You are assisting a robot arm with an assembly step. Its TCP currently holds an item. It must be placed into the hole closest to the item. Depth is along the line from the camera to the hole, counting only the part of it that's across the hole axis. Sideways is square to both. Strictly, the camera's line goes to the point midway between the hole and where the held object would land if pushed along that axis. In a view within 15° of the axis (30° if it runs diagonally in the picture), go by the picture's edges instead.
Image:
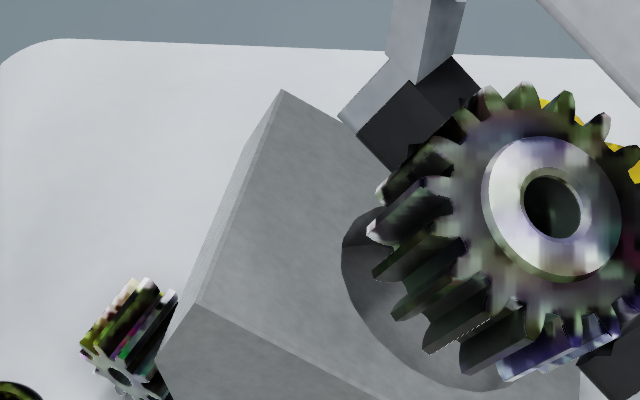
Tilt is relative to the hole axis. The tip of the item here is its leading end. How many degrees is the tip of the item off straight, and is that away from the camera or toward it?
20°, away from the camera
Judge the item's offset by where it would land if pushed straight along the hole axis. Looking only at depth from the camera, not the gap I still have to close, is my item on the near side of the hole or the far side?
It's on the near side.
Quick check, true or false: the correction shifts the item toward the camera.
False
